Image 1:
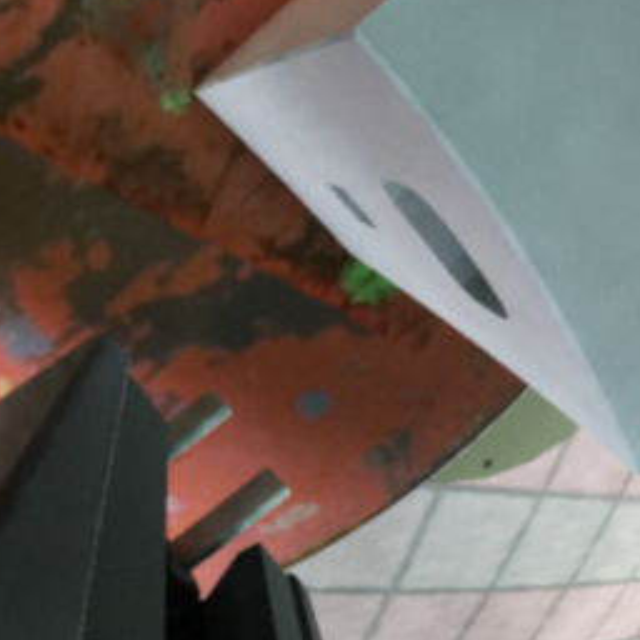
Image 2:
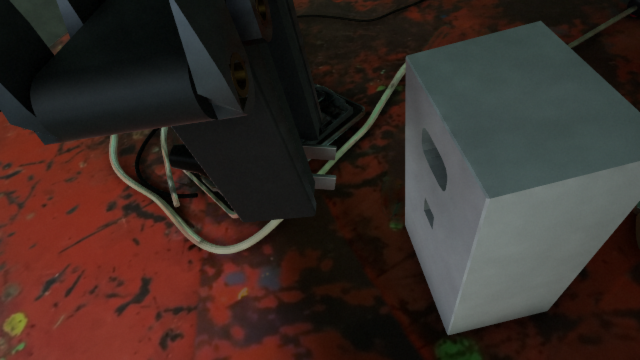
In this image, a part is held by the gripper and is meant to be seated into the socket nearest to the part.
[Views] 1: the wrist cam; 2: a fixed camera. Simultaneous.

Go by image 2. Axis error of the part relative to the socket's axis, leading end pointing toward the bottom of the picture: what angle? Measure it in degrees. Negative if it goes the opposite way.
+18

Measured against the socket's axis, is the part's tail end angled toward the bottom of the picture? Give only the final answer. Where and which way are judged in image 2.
No

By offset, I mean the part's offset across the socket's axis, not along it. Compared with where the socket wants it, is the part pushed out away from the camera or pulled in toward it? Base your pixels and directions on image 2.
Pulled in

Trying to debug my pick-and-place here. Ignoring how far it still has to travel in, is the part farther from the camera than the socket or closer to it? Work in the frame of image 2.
Closer

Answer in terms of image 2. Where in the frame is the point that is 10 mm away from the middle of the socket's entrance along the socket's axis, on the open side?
(404, 166)

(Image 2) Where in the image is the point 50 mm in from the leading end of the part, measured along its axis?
(184, 157)

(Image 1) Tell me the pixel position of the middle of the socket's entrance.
(446, 249)

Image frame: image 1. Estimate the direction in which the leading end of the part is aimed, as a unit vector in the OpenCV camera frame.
[0.79, -0.61, 0.06]

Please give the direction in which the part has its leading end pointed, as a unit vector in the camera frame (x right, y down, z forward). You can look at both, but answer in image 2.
[1.00, 0.07, 0.02]

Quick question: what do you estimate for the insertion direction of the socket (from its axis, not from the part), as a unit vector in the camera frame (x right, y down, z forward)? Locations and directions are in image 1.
[0.69, -0.68, -0.24]

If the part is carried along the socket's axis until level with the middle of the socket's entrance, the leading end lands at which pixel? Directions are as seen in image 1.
(456, 245)

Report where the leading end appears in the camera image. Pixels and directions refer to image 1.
(251, 441)

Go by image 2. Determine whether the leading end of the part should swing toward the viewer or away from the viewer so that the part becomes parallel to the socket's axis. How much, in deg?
Toward, 3°

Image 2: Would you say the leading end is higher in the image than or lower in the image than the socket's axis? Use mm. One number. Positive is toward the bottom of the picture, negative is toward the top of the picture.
-5.3

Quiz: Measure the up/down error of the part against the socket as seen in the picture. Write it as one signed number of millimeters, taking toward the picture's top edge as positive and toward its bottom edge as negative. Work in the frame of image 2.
+5.3 mm

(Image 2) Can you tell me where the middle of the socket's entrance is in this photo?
(433, 159)

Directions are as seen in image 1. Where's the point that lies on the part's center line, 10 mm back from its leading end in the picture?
(184, 493)

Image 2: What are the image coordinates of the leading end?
(335, 167)

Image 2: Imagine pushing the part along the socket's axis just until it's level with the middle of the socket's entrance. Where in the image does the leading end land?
(431, 143)
